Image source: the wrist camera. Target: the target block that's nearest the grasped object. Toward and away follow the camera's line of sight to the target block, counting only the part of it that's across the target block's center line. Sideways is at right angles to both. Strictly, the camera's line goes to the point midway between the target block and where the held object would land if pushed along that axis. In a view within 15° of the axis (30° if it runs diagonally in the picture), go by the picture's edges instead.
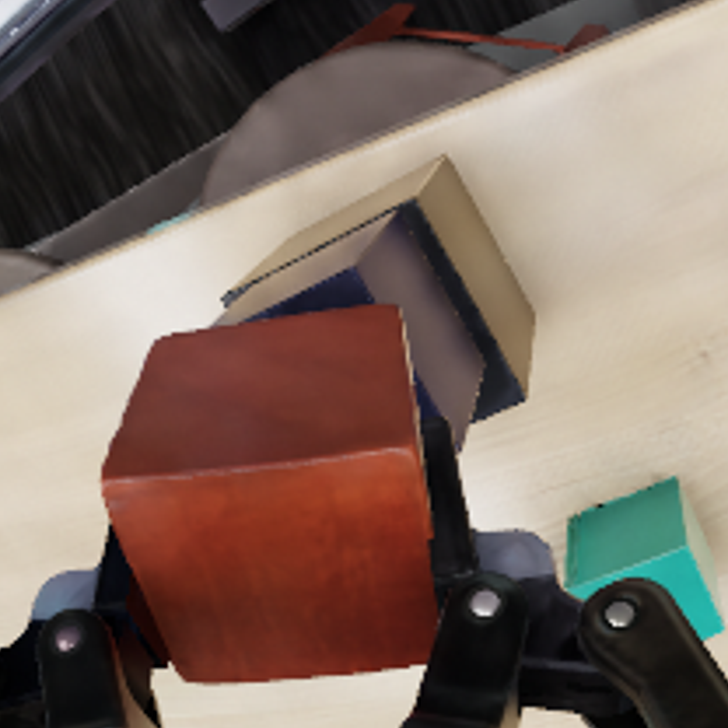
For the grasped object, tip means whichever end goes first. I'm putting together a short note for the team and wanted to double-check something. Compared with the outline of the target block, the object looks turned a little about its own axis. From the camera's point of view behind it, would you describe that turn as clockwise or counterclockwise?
Clockwise
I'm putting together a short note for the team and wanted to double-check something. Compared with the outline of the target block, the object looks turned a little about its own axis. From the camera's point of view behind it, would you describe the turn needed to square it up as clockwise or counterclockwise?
Counterclockwise
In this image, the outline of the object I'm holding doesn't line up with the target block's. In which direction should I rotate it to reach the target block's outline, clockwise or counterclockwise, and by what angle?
Counterclockwise, 21°.
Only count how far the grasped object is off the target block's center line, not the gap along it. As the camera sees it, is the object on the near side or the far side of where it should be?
the near side
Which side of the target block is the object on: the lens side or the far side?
the lens side
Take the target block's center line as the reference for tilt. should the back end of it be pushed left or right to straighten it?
left
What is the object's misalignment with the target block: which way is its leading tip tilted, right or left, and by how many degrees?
Left, 15 degrees
